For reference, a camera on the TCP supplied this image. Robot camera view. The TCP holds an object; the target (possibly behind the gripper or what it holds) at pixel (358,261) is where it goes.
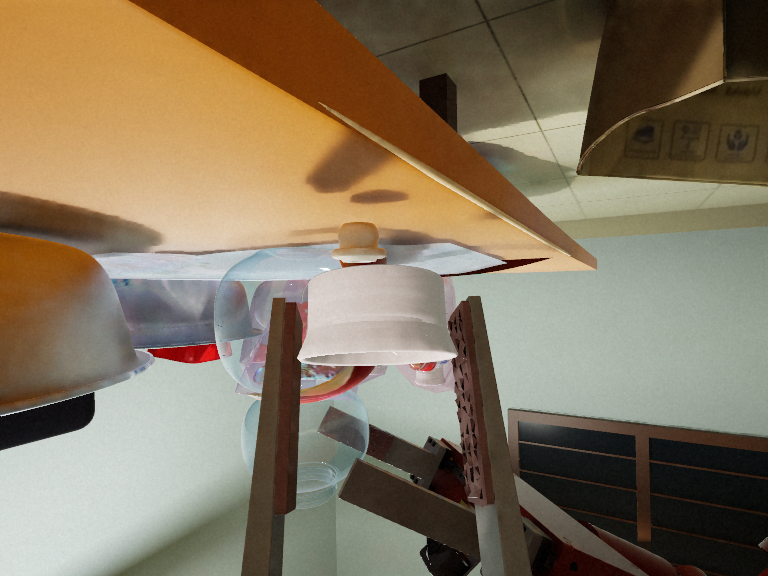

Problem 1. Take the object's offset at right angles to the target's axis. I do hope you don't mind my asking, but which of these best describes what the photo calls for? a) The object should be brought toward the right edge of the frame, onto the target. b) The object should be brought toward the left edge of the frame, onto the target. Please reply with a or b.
b
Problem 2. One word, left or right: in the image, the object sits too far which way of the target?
right
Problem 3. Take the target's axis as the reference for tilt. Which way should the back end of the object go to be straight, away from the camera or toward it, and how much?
Away from the camera, 14 degrees.
